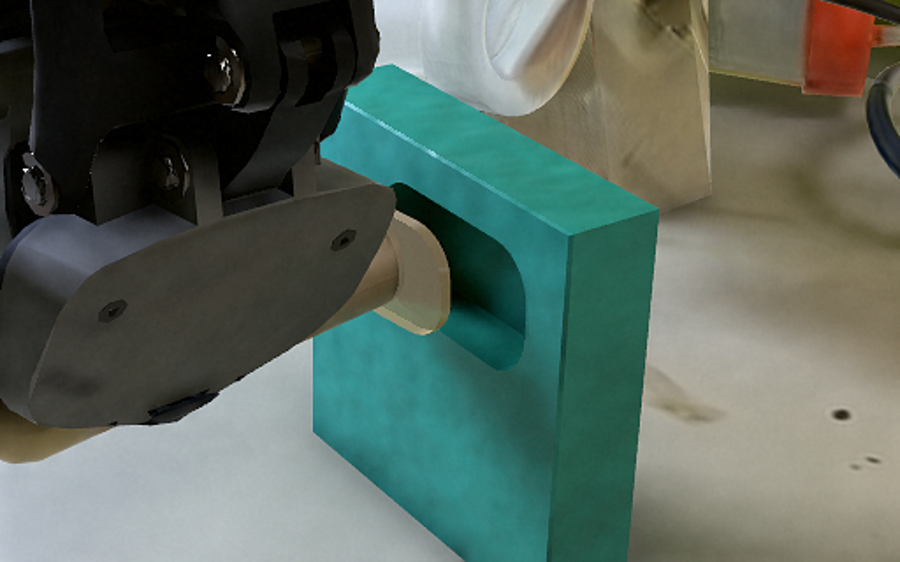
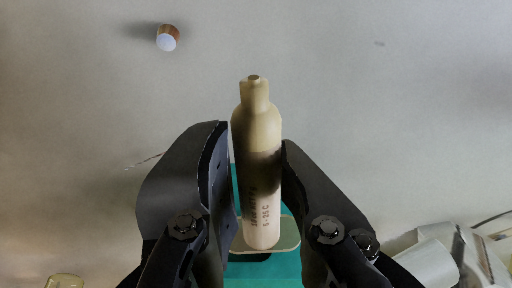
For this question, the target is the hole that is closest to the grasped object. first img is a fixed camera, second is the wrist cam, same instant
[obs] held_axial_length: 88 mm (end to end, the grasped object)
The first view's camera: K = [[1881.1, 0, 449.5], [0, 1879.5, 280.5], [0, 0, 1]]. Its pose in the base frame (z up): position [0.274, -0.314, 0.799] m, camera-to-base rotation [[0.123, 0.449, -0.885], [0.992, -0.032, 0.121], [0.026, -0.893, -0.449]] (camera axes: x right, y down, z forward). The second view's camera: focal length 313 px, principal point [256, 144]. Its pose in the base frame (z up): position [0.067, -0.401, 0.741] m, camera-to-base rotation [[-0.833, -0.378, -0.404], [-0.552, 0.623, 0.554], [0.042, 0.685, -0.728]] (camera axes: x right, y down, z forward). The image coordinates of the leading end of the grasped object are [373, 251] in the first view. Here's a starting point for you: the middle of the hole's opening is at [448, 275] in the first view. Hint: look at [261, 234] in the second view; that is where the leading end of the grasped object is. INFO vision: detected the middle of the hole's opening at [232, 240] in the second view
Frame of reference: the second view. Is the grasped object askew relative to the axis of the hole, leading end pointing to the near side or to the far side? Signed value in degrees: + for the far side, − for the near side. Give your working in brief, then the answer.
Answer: If it were straight, the grasped object would be seen about 31° from end-on
It's seen about 34° from end-on
Its rear end leans 34 - 31 = 3° to the far side, so its leading end points to the near side
So: -3
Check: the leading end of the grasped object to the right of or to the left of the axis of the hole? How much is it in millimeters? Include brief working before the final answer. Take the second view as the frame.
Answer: Leading end at [261, 234], hole at [232, 240]
Gap along the axis ≈ 5.5 mm
Pushed straight in, it lands at [260, 240]
Its miss has a component of 28.0 px right
Scale that way ≈ 1.95 px/mm
Offset = 28.0 / 1.95 = 14.4 mm
So: Right, 14.4 mm
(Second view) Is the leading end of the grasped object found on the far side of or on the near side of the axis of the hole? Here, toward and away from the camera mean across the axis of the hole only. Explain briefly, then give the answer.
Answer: The second view: leading end at [261, 234], hole at [232, 240]
The first view: leading end at [373, 251], hole at [448, 275]
Let g be the gap along the axis, d the offset away from the second view's camera, and s the offset to the right in the second view
s ≈ 14.4 mm
In the second view it looks 3.3 mm out along the axis: 0.5 g + 0.86 d - 0.08 s = 3.3
In the first view it looks 11.2 mm out along the axis: 0.85 g + 0.34 d + 0.41 s = 11.2
Solving: g = 5.4 mm, d = 2.0 mm
So: Far side
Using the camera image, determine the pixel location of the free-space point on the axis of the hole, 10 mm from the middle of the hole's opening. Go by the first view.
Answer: [399, 289]
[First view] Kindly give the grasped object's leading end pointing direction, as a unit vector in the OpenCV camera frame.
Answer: [0.73, -0.34, 0.59]
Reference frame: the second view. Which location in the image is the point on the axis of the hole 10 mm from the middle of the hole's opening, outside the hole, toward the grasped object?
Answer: [233, 229]
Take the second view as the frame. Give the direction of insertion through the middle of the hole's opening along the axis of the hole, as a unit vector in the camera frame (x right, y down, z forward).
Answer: [-0.08, 0.73, 0.68]
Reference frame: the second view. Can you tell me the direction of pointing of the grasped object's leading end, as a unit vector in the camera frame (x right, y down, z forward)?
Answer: [0.04, 0.76, 0.65]
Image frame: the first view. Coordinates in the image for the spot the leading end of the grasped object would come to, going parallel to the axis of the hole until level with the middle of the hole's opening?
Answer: [399, 243]
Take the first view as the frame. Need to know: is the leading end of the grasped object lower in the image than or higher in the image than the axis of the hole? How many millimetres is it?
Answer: Higher, 7.5 mm
